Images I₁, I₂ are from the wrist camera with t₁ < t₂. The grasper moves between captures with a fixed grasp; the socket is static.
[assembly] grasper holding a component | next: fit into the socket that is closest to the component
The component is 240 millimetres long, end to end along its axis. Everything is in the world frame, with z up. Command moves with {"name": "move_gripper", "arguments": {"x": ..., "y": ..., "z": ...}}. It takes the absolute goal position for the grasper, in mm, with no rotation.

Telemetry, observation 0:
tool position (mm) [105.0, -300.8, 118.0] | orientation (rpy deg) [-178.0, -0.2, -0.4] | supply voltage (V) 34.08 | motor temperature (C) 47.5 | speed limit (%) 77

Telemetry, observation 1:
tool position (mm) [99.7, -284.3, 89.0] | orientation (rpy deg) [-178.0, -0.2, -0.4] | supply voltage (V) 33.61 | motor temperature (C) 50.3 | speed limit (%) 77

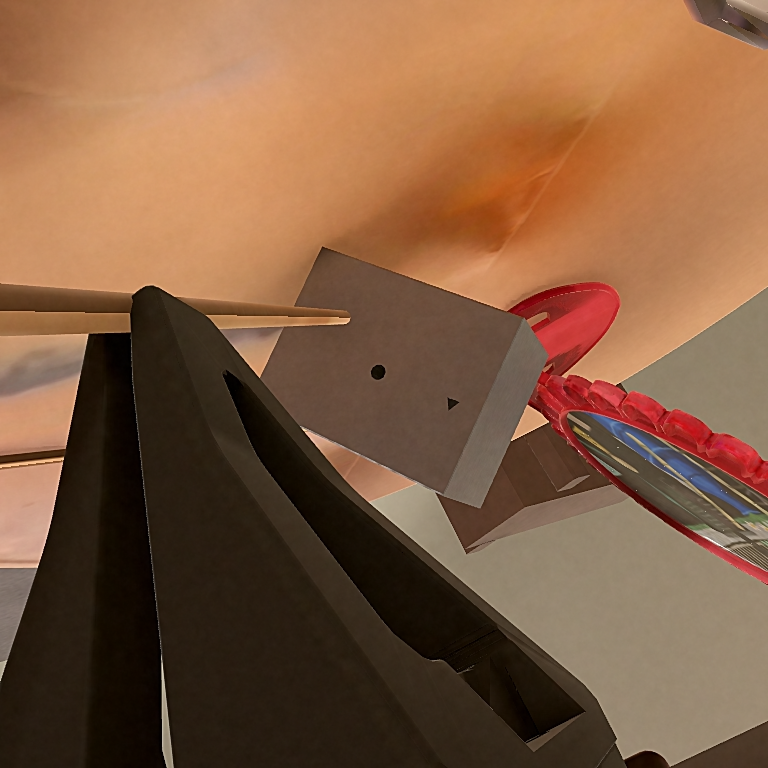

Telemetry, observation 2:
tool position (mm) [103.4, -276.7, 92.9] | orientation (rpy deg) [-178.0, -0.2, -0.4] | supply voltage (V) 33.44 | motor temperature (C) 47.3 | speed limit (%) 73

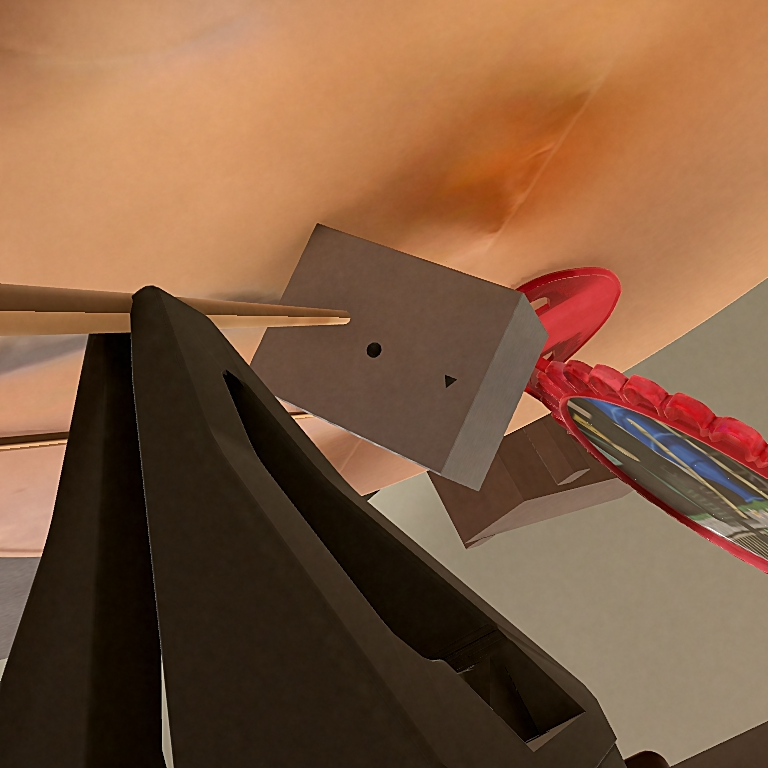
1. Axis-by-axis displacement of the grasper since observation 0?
[-1.6, 24.1, -25.1]
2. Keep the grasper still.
{"name": "move_gripper", "arguments": {"x": 103.4, "y": -276.7, "z": 92.9}}
